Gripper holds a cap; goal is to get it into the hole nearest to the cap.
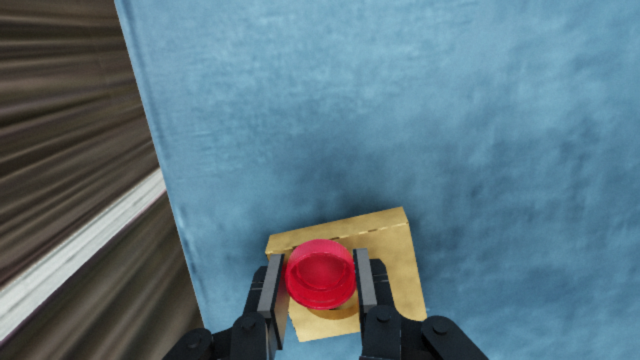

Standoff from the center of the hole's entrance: 7.4 mm
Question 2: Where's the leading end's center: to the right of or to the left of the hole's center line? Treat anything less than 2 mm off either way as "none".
Left
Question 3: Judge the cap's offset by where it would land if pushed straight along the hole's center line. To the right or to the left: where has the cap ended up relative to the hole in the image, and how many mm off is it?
To the left, 6.7 mm
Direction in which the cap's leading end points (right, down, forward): [0.01, -0.40, 0.91]
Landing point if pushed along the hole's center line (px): [321, 256]
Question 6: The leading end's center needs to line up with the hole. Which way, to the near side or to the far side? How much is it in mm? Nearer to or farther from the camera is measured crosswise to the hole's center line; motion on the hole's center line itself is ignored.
Far side, 23.3 mm
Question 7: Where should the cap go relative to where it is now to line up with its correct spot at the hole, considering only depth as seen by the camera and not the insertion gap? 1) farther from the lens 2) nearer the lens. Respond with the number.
1
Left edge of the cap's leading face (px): [287, 265]
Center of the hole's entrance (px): [334, 293]
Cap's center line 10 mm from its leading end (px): [320, 279]
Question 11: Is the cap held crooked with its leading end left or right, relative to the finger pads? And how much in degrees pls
Left, 1°
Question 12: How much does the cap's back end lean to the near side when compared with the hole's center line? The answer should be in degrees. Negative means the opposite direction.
-1
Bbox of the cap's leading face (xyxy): [287, 237, 354, 291]
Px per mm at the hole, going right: 1.9
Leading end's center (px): [321, 265]
